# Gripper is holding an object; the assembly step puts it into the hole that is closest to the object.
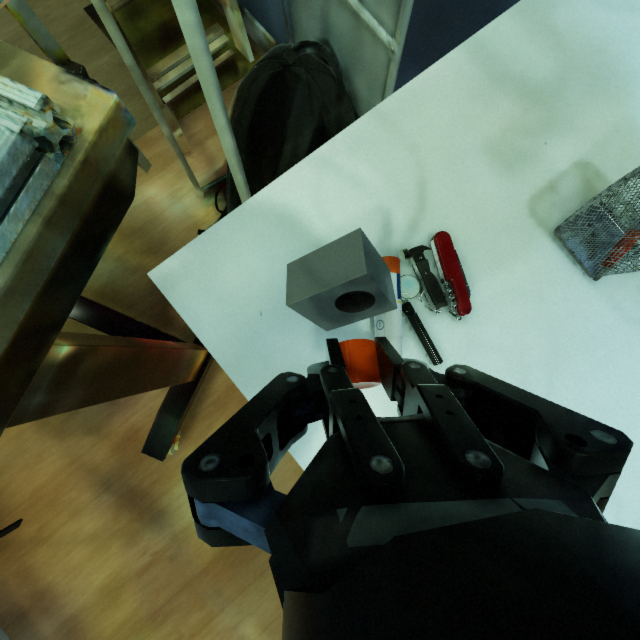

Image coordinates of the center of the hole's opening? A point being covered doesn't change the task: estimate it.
x=354, y=302
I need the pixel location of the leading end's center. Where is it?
x=354, y=345
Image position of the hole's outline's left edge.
x=334, y=304
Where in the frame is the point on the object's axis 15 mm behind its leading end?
x=357, y=369
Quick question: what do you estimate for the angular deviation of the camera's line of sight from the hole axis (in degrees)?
59
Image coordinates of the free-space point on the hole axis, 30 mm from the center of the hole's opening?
x=359, y=342
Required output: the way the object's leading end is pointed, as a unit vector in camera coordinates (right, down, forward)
[-0.06, -0.92, 0.40]
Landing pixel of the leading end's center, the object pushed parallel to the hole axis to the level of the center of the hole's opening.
x=349, y=302
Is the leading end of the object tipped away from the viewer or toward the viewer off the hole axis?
toward
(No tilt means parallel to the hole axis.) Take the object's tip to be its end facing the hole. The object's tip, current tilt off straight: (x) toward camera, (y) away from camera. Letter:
x
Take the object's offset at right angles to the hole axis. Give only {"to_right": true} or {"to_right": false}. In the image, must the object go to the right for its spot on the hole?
{"to_right": true}
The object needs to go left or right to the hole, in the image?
Right
